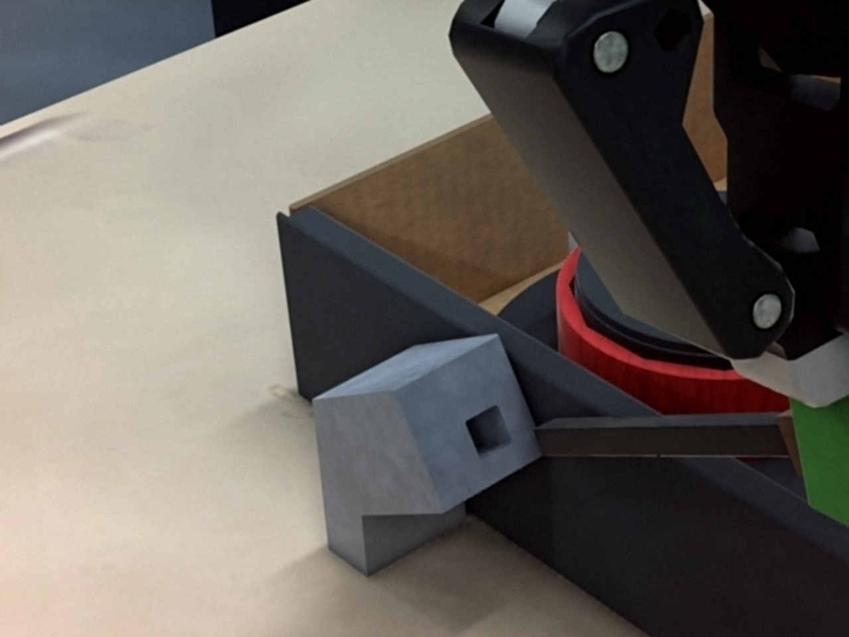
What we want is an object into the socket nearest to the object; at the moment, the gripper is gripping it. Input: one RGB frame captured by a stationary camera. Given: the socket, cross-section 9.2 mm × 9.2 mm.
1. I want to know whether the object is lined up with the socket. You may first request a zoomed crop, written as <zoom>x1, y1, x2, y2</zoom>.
<zoom>430, 300, 670, 540</zoom>
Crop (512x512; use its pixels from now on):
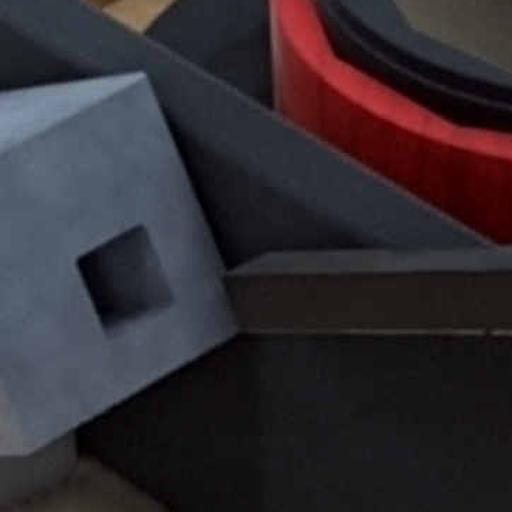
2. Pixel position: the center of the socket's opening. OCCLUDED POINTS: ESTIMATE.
(126, 282)
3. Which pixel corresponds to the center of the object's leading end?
(229, 292)
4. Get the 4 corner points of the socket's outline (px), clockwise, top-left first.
(73, 259), (143, 221), (177, 304), (108, 343)
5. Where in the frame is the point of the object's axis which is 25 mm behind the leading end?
(345, 291)
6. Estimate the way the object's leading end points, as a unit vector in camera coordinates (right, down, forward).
[-0.39, 0.05, 0.92]
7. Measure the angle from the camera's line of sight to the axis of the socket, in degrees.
33
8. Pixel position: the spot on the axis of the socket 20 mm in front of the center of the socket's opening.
(238, 273)
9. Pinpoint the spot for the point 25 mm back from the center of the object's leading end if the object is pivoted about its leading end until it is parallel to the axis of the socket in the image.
(378, 281)
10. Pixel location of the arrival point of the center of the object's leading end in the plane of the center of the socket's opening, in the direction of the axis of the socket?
(144, 298)
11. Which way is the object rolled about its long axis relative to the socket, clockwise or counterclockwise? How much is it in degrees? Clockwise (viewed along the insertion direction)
2° clockwise
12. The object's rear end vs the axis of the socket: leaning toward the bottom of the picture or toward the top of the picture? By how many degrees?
1° down
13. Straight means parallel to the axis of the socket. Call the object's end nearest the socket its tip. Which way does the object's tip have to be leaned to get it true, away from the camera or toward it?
Toward
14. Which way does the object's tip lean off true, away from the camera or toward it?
Away
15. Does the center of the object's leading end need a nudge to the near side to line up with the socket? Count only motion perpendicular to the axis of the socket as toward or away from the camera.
Yes
